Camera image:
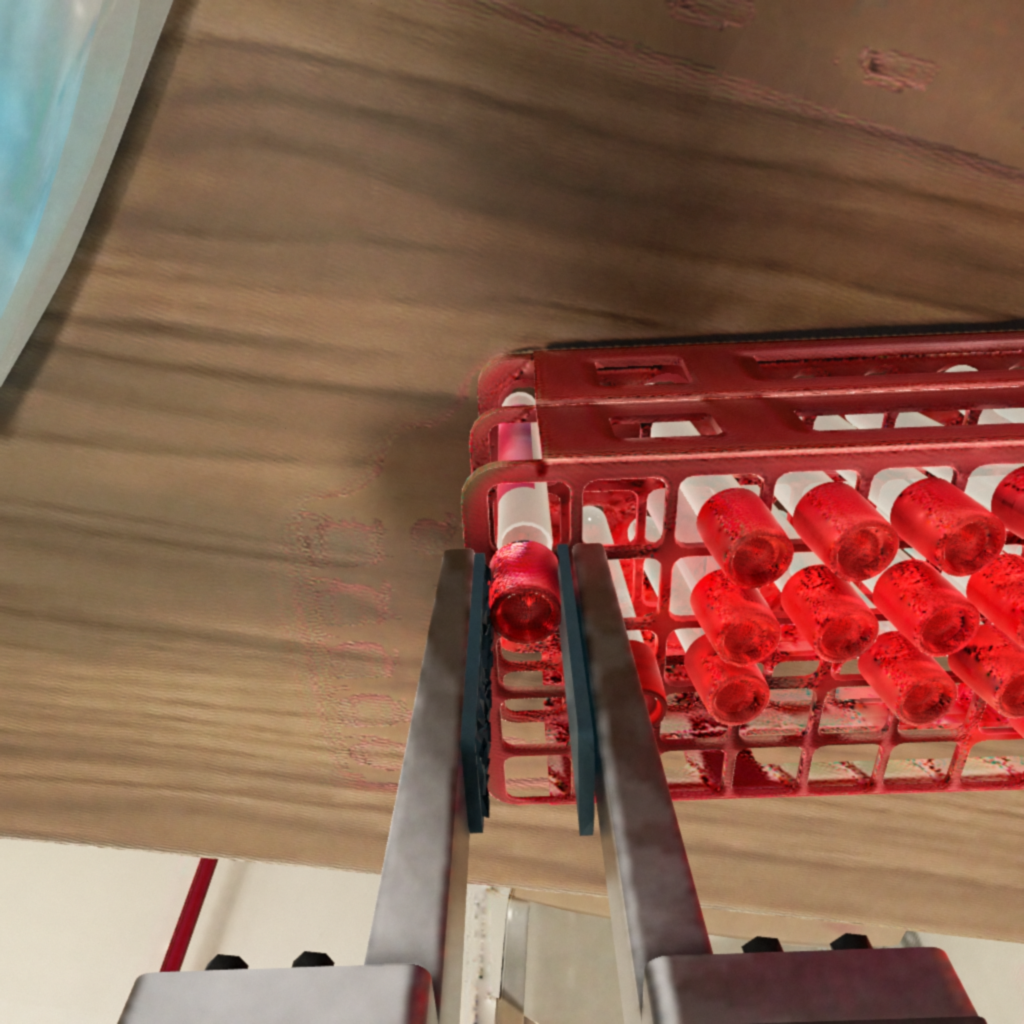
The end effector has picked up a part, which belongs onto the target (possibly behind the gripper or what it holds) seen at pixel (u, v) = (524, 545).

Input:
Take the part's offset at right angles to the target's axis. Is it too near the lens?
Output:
No

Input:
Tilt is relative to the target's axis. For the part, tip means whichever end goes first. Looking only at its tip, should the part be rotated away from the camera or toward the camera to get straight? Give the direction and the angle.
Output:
Toward the camera, 2°
